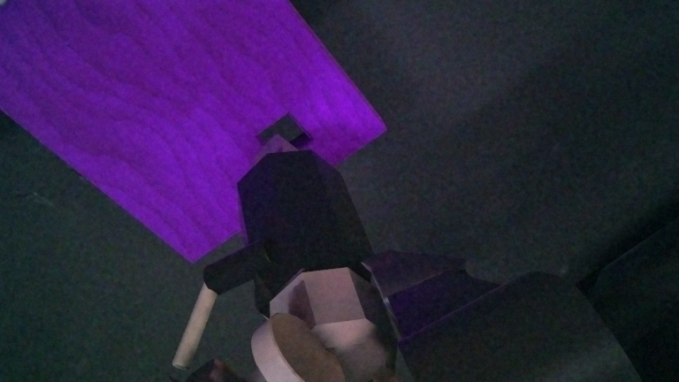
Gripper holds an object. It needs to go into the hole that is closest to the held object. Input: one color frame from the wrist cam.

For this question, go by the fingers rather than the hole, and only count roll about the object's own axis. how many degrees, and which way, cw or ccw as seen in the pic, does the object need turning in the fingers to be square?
14° cw
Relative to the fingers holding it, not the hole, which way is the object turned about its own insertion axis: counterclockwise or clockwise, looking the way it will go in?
Counterclockwise
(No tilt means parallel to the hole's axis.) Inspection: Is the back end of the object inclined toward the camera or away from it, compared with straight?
The back end is inclined 4° toward the camera.
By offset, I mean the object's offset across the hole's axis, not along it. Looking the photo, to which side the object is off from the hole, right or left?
Left
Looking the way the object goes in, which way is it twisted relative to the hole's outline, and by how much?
Counterclockwise, 9°
